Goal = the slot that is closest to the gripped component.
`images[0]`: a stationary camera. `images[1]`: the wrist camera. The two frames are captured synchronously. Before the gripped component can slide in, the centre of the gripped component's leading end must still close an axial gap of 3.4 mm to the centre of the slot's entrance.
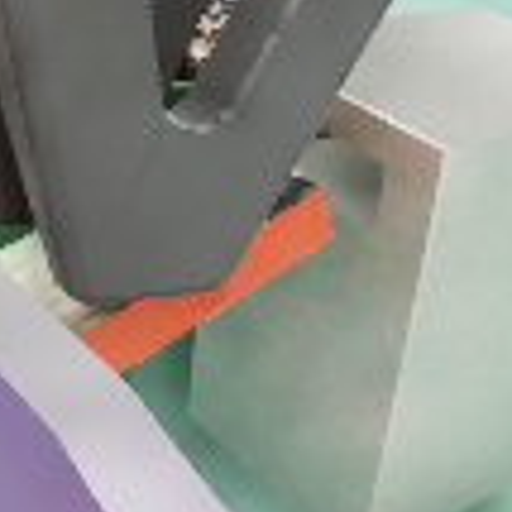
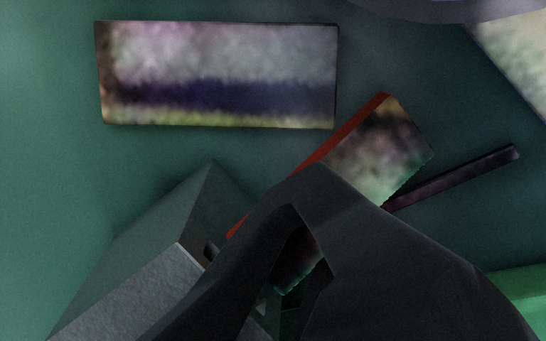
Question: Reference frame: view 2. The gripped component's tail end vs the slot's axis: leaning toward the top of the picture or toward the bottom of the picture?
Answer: up
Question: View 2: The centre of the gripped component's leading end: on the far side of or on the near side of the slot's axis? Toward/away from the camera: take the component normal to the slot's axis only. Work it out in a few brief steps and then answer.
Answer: View 2: leading end at (253,266), slot at (235,277)
View 1: leading end at (268,184), slot at (309,157)
Let g be the gap along the axis, d the offset away from view 2's camera, and s the offset downward in view 2
s ≈ 0.4 mm
In view 2 it looks 4.5 mm out along the axis: 0.91 g + 0.42 d = 4.5
In view 1 it looks 1.6 mm across the axis (down is positive): 0.61 d - 0.8 s = 1.6
Solving: g = 3.5 mm, d = 3.1 mm
Answer: far side
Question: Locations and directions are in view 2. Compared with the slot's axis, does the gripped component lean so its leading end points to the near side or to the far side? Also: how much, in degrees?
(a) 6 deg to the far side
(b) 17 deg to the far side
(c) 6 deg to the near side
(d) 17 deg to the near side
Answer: d
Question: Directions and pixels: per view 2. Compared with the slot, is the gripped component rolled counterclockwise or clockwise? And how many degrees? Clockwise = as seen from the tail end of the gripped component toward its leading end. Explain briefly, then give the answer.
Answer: Across its leading end, its midline runs from (226,240) to (279,291)
Matched to the slot, that would run from (225,237) to (281,295)
So it's rolled about 10° counterclockwise
Answer: counterclockwise, 10 deg
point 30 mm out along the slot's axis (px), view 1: (26,216)
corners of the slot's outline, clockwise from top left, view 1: (252,88), (386,164), (373,234), (244,151)
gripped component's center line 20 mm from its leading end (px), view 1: (94,286)
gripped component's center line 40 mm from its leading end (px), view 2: (386,143)
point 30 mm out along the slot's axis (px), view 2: (347,197)
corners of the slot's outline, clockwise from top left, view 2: (207,237), (266,298), (264,317), (202,253)
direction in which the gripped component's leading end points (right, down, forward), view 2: [-0.73, 0.68, -0.03]
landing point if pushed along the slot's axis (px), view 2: (242,275)
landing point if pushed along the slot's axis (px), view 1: (295,178)
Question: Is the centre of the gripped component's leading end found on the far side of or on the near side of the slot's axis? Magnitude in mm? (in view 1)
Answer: far side, 2.9 mm
